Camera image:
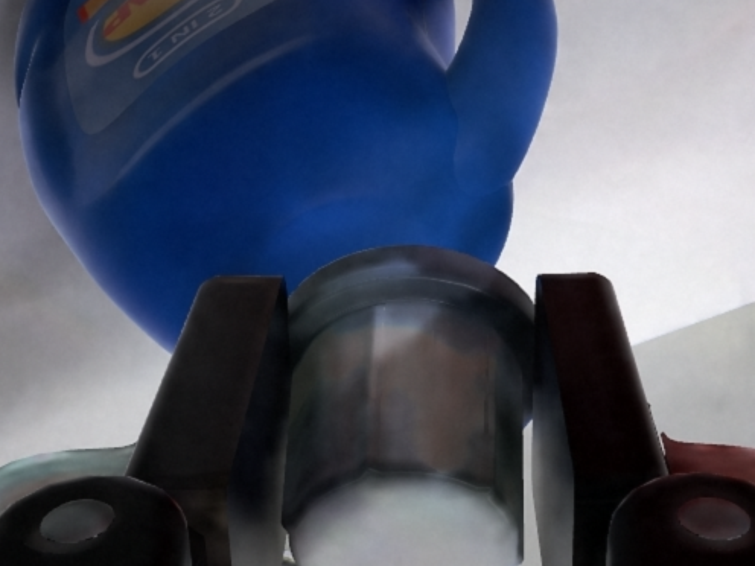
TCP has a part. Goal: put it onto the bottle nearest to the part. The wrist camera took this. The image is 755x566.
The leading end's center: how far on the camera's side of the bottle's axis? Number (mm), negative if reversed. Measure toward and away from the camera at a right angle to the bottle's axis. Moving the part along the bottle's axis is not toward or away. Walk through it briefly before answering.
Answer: Leading end at [411, 346], bottle at [350, 286]
Gap along the axis ≈ 24.8 mm
Pushed straight on, it lands at [346, 224]
Its miss has a component of 57.7 px closer to the camera
Scale that way ≈ 7.45 px/mm
Offset = 57.7 / 7.45 = 7.7 mm
=> 7.7

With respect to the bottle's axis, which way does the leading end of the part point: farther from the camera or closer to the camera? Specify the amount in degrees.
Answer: closer, 2°

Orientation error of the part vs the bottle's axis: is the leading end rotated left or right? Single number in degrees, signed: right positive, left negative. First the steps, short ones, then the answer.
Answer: Leading end at [411, 346]
20 mm back along its center line: [405, 511]
If it were straight, that would be at [480, 476]
The difference has a component of 82.6 px left
At about 11.97 px/mm, that's 82.6 / 11.97 = 6.9 mm
Its rear end leans asin(6.9 / 20) = 20° that way, so its leading end points right
=> 20
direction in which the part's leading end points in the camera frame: [-0.02, -0.64, 0.77]
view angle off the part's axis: 44°
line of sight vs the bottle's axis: 35°
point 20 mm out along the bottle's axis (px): [399, 386]
